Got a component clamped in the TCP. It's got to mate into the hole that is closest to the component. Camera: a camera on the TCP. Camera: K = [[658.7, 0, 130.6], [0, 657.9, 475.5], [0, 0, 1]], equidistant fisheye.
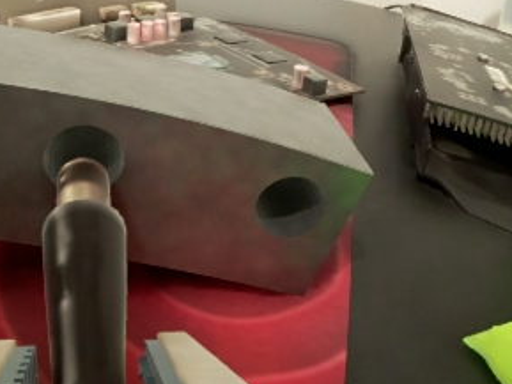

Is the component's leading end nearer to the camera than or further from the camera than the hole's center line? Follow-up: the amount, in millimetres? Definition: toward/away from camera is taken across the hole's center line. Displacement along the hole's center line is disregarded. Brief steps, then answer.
Leading end at (83, 175), hole at (83, 160)
Gap along the axis ≈ 1.9 mm
Pushed straight in, it lands at (83, 171)
Its miss has a component of 11.2 px further from the camera
Scale that way ≈ 3.85 px/mm
Offset = 11.2 / 3.85 = 2.9 mm
=> further, 2.9 mm
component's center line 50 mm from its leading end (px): (84, 324)
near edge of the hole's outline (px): (84, 124)
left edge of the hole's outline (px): (43, 161)
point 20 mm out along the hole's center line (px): (84, 206)
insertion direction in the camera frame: [-0.06, -0.82, 0.57]
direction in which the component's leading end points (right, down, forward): [-0.06, -0.82, 0.57]
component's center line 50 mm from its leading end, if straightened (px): (83, 323)
